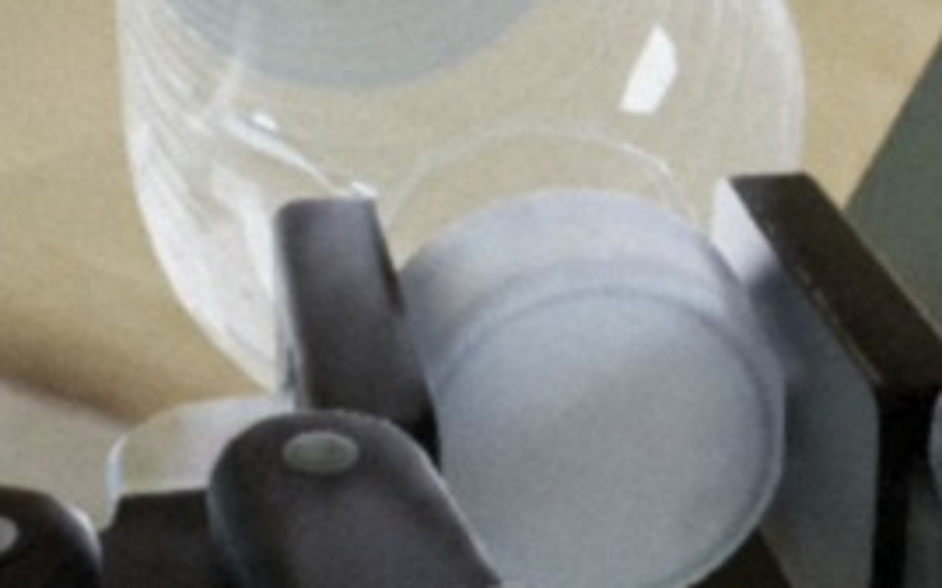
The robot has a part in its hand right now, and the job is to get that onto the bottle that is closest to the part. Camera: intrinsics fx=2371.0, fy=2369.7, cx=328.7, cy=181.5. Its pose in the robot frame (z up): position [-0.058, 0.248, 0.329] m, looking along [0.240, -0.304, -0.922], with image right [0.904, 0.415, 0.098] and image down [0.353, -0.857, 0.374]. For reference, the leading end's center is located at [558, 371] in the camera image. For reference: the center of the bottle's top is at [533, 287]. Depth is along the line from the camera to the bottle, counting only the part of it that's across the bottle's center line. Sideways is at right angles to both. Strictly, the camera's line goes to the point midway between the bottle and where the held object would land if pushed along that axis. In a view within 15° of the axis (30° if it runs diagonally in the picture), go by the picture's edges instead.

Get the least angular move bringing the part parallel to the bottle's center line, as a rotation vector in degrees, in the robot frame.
[0, 0, 0]

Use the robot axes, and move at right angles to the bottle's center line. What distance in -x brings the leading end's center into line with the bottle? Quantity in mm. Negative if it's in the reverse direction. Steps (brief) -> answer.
Move right ≈ 0.8 mm, along [0.68, 0.73, 0.00]
Move away from the camera ≈ 2.2 mm, along [0.73, -0.68, 0.00]
x: 0.8 × 0.68 + 2.2 × 0.73 = 2.2 mm
So: -2.2

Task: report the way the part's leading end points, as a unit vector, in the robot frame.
[0.00, 0.00, -1.00]

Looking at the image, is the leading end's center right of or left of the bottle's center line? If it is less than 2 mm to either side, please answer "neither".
neither

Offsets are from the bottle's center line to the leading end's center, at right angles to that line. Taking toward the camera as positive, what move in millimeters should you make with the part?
-2.2 mm

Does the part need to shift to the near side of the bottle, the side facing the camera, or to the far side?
far

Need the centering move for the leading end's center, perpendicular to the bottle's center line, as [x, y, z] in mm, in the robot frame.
[2.1, -0.9, 0.0]

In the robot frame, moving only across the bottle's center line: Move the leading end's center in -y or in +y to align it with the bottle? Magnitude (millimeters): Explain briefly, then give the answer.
Move right ≈ 0.8 mm, along [0.68, 0.73, 0.00]
Move away from the camera ≈ 2.2 mm, along [0.73, -0.68, 0.00]
y: 0.8 × 0.73 + 2.2 × -0.68 = -0.9 mm
So: -y, 0.9 mm

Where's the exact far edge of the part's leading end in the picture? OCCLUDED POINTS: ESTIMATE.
[625, 530]

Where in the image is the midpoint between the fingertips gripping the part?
[537, 302]

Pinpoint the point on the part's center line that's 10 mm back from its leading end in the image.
[586, 438]

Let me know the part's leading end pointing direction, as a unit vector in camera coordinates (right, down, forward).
[-0.10, -0.37, 0.92]

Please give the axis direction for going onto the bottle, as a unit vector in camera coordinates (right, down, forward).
[-0.10, -0.37, 0.92]

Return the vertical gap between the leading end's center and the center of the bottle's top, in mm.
17.9 mm

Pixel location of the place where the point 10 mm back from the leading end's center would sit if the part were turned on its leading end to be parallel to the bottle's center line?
[586, 438]

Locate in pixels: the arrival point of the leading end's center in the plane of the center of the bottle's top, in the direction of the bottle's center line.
[514, 267]

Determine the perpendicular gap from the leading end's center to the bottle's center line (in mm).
2.3 mm
